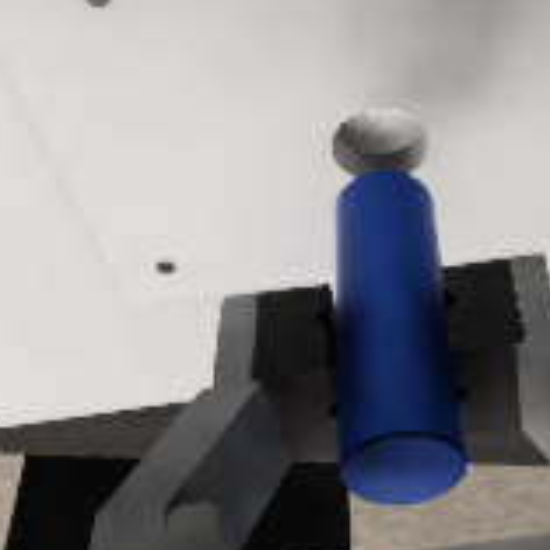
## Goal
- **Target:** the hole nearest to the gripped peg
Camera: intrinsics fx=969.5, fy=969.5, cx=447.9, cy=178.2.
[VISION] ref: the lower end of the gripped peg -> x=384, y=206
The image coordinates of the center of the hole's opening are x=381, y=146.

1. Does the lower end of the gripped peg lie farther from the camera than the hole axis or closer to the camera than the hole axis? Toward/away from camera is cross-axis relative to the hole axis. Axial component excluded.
closer

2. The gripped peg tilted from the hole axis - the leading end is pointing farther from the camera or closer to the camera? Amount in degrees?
farther, 4.0°

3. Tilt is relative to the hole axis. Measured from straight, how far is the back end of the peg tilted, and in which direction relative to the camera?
4.0°, toward the camera

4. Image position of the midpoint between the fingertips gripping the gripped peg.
x=390, y=297

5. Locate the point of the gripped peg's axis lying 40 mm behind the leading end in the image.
x=399, y=412

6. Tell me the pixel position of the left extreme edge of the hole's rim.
x=332, y=150

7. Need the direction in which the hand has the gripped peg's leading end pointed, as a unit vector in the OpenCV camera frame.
[-0.10, -0.65, 0.75]

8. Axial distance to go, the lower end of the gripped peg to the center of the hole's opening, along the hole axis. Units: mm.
16.6 mm

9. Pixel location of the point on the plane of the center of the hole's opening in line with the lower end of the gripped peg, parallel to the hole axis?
x=378, y=137

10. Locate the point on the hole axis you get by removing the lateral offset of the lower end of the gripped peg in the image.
x=387, y=215

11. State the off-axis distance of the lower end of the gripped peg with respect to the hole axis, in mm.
2.2 mm
